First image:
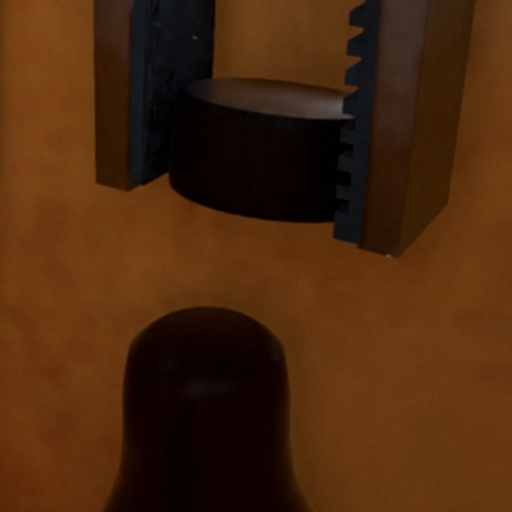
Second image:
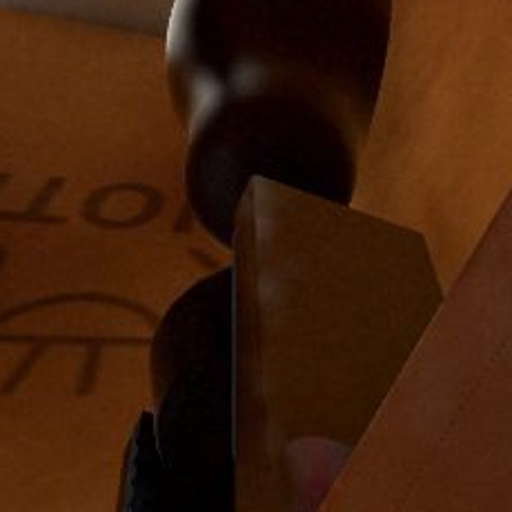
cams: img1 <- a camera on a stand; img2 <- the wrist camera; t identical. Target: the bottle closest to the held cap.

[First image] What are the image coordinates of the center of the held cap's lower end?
(271, 192)

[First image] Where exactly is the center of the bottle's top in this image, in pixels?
(205, 337)

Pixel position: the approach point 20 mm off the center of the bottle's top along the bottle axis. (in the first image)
(204, 226)

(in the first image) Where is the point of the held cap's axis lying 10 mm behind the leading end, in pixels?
(278, 128)

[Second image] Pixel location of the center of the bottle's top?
(266, 198)

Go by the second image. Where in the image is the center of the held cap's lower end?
(266, 351)

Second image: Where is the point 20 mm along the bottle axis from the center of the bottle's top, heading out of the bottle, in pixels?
(256, 266)

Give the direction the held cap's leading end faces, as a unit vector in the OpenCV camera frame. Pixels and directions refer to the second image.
[-0.13, -0.53, 0.84]

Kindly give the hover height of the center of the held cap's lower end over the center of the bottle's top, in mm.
25.3

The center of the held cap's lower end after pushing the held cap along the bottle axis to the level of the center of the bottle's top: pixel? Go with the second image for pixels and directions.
(278, 255)

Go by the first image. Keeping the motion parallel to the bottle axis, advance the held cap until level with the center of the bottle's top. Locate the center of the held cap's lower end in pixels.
(268, 334)

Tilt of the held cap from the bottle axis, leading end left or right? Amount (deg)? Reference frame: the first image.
6 deg left

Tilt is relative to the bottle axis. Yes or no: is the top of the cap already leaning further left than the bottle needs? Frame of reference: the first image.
no

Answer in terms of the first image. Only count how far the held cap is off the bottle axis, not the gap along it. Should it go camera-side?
Yes.

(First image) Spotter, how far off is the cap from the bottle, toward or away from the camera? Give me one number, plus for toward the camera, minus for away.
-1.1 mm

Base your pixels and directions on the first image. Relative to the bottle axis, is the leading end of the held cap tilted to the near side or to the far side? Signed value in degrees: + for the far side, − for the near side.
-12

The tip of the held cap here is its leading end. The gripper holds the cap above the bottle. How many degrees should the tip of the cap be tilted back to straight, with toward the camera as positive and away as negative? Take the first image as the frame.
-12°

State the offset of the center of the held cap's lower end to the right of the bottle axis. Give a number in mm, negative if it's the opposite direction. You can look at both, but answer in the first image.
10.0

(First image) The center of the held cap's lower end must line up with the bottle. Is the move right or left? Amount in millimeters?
10.0 mm left

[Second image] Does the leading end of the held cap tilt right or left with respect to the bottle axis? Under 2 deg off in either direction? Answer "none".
left
